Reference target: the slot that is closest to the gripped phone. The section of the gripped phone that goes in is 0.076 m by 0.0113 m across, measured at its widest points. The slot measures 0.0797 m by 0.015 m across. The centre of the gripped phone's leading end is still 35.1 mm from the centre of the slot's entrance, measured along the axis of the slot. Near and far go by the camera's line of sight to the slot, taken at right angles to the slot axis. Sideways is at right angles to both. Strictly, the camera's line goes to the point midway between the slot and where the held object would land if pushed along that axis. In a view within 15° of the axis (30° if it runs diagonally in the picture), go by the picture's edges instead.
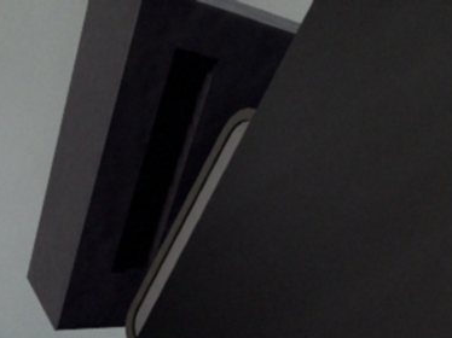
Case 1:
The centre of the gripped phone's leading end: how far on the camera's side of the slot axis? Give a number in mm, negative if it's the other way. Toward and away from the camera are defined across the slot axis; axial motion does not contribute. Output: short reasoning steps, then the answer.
Leading end at x=190, y=224, slot at x=161, y=172
Gap along the axis ≈ 35.1 mm
Pushed straight in, it lands at x=142, y=170
Its miss has a component of 14.2 px towards the camera
Scale that way ≈ 2.59 px/mm
Offset = 14.2 / 2.59 = 5.5 mm
Answer: 5.5

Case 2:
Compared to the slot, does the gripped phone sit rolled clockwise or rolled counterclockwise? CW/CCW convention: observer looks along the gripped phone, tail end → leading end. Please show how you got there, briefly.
Across its leading end, its midline runs from x=139, y=321 to x=245, y=120
Matched to the slot, that would run from x=161, y=322 to x=223, y=112
So it's rolled about 14° clockwise
Answer: Clockwise

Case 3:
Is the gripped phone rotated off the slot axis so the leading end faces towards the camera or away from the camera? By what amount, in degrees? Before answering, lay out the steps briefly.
Leading end at x=190, y=224
10 mm back along its center line: x=208, y=240
If it were straight, that would be at x=206, y=242
The difference has a component of 0.4 px towards the camera
At about 2.63 px/mm, that's 0.4 / 2.63 = 0.2 mm
Its tail end leans asin(0.2 / 10) = 1° that way, so its leading end points away from the camera
Answer: Away, 1 deg

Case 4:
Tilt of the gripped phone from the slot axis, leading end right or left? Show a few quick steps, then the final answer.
Leading end at x=190, y=224
10 mm back along its center line: x=208, y=240
If it were straight, that would be at x=206, y=242
The difference has a component of 2.5 px right
At about 3.57 px/mm, that's 2.5 / 3.57 = 0.7 mm
Its tail end leans asin(0.7 / 10) = 4° that way, so its leading end points left
Answer: Left
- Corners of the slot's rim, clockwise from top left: x=176, y=47, x=218, y=59, x=150, y=273, x=111, y=272
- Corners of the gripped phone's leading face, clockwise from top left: x=231, y=113, x=259, y=128, x=154, y=323, x=123, y=318
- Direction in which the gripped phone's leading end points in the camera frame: [-0.60, -0.51, 0.62]
